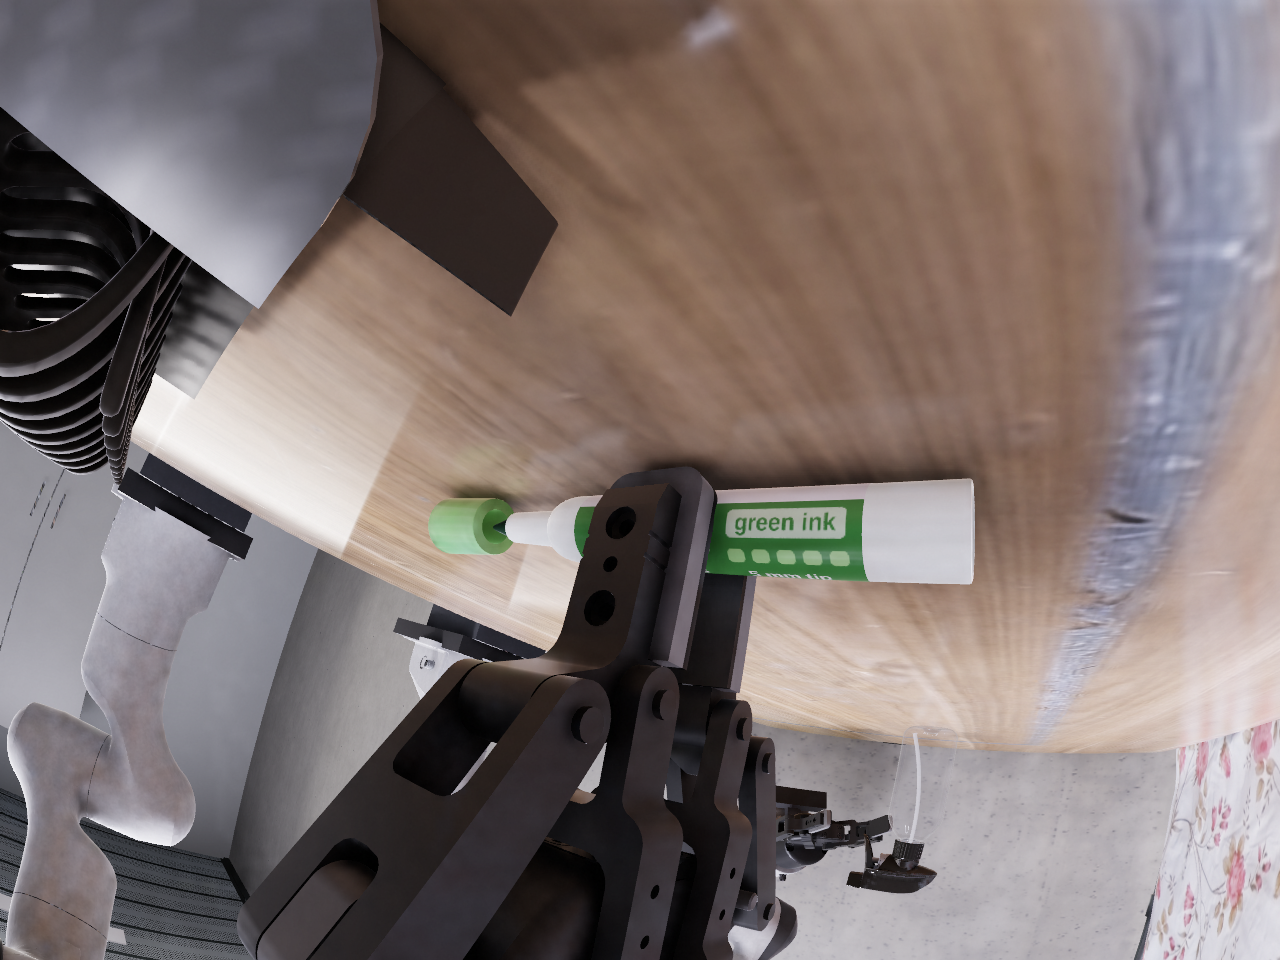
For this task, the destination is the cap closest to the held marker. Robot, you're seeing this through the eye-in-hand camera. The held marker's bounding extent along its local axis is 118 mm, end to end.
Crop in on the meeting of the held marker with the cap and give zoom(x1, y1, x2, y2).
zoom(440, 450, 580, 590)
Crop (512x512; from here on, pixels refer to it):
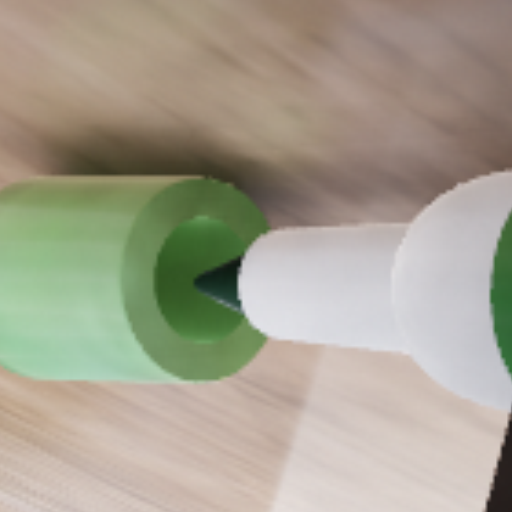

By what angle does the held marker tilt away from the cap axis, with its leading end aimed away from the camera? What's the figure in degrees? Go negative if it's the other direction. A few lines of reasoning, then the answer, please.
If it were straight, the held marker would be seen about 38° from end-on
It's seen about 40° from end-on
Its tail end leans 40 - 38 = 2° away from the camera, so its leading end points towards the camera
So: -2

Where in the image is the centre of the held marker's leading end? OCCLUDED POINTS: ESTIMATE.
(208, 282)

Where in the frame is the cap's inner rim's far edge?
(253, 280)

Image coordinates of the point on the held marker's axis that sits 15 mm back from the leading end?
(346, 286)

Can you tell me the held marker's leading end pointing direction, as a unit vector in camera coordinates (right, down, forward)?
[-0.82, 0.04, 0.57]

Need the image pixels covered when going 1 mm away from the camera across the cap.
10.4

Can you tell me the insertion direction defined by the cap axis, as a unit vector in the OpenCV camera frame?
[-0.79, 0.05, 0.61]

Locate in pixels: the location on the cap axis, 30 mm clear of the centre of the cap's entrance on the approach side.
(483, 282)

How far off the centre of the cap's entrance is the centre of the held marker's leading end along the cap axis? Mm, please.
1.1 mm

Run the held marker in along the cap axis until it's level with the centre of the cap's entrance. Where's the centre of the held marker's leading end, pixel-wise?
(200, 282)

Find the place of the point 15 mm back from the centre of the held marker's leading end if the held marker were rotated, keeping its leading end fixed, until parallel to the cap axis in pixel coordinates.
(338, 283)
